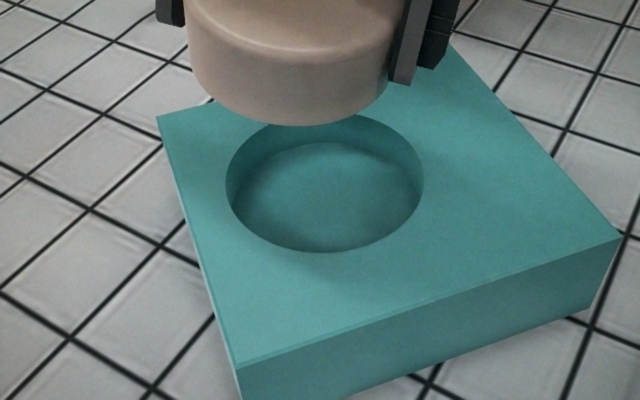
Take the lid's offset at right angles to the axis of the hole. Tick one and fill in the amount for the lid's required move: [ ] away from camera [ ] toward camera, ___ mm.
Toward camera, 15.5 mm
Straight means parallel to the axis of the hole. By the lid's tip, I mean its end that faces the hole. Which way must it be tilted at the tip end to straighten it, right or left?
right
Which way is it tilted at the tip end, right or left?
left
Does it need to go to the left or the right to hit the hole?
right
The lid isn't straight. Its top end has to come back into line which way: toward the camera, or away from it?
away
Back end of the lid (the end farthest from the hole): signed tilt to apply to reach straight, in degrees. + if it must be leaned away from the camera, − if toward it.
6°
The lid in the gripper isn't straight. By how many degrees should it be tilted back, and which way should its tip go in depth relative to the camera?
6°, tip toward the camera
